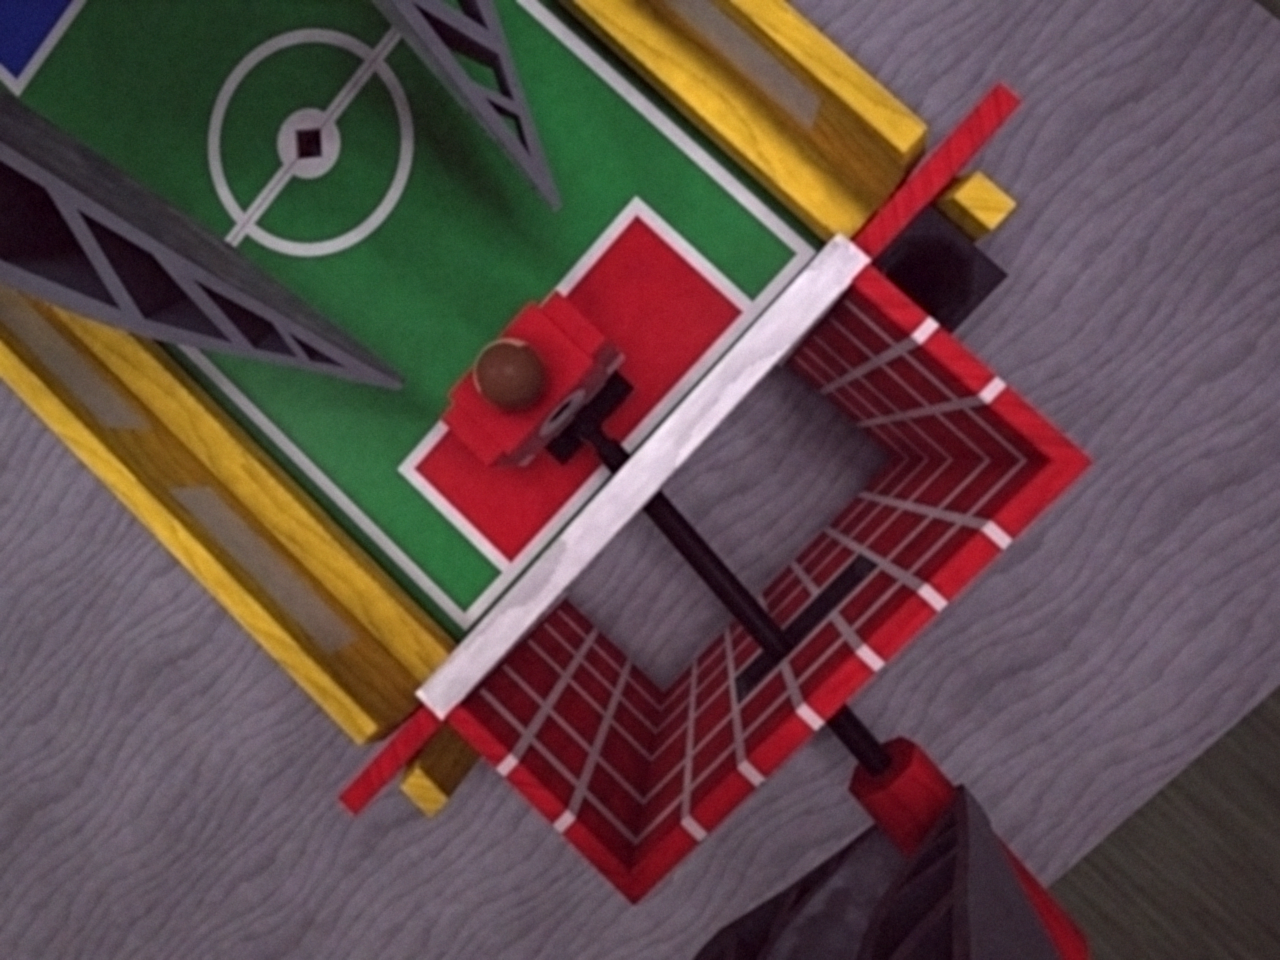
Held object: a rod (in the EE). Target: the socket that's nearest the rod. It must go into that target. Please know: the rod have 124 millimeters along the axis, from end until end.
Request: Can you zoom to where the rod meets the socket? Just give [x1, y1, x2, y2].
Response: [530, 350, 650, 470]
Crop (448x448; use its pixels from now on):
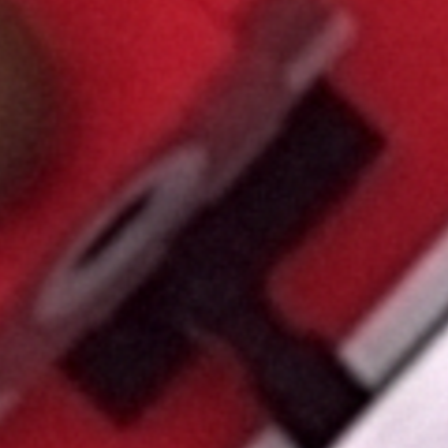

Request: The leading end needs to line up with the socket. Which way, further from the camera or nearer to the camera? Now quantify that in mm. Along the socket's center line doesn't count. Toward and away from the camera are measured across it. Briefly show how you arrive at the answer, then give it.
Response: Leading end at (181, 245), socket at (120, 234)
Gap along the axis ≈ 2.2 mm
Pushed straight in, it lands at (150, 216)
Its miss has a component of 9.9 px further from the camera
Scale that way ≈ 4.26 px/mm
Offset = 9.9 / 4.26 = 2.3 mm
So: Nearer, 2.3 mm

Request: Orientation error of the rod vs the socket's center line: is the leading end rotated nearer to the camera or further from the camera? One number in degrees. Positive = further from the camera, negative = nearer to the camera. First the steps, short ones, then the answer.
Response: If it were straight, the rod would be seen about 79° from end-on
It's seen about 74° from end-on
Its rear end leans 79 - 74 = 5° nearer to the camera, so its leading end points further from the camera
So: 5

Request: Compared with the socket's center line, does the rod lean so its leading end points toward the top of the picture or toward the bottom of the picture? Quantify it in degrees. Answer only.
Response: Up, 6°
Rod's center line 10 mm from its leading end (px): (304, 388)
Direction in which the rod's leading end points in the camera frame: [-0.65, -0.75, 0.13]
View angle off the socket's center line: 77°
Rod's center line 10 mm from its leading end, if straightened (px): (320, 376)
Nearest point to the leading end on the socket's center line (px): (152, 264)
